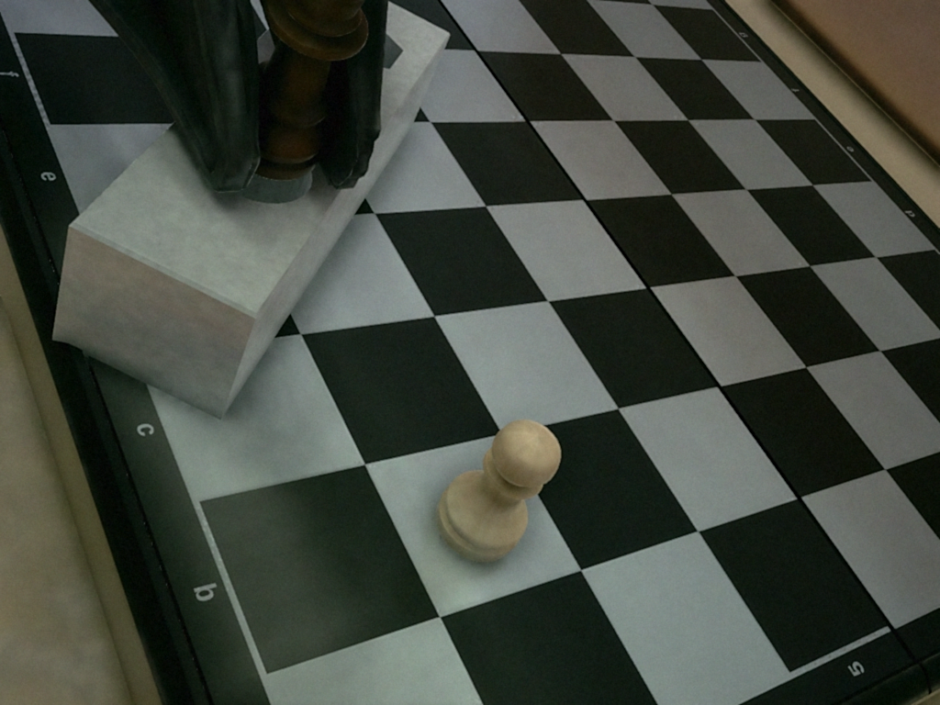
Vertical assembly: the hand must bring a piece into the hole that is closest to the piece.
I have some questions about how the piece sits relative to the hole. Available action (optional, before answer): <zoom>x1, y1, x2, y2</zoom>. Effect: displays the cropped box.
<zoom>70, 0, 400, 330</zoom>
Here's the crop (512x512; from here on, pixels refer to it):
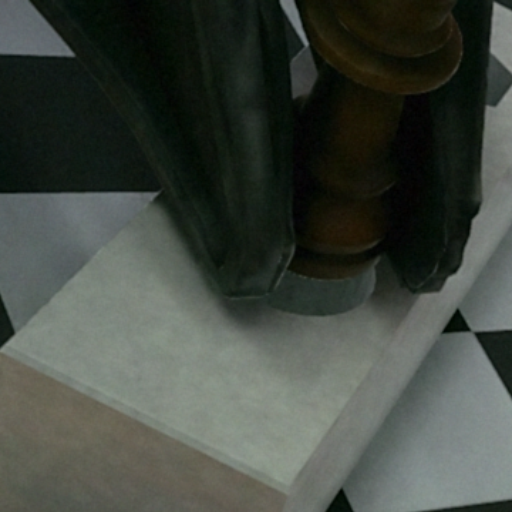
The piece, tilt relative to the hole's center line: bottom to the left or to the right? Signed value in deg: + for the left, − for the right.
1.9
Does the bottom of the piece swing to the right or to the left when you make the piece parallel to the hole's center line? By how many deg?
right, 1.9 deg
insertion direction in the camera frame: [-0.37, 0.64, 0.68]
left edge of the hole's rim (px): (210, 230)
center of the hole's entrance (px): (293, 258)
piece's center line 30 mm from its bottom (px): (383, 28)
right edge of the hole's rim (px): (374, 285)
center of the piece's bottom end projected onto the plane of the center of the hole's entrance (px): (301, 261)
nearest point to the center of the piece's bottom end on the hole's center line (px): (304, 222)
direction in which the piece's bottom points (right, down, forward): [-0.39, 0.51, 0.77]
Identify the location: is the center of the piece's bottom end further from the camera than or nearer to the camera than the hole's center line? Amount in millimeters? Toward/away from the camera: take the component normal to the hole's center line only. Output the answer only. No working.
0 mm
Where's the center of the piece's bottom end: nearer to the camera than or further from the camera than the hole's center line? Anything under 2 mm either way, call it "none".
none
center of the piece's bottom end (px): (312, 225)
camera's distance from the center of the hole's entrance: 19.6 cm
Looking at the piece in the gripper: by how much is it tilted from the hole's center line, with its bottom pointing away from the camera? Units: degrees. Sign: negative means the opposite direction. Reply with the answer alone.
8.9
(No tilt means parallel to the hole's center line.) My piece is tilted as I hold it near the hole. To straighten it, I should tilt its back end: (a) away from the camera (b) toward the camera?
a
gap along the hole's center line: 5 mm
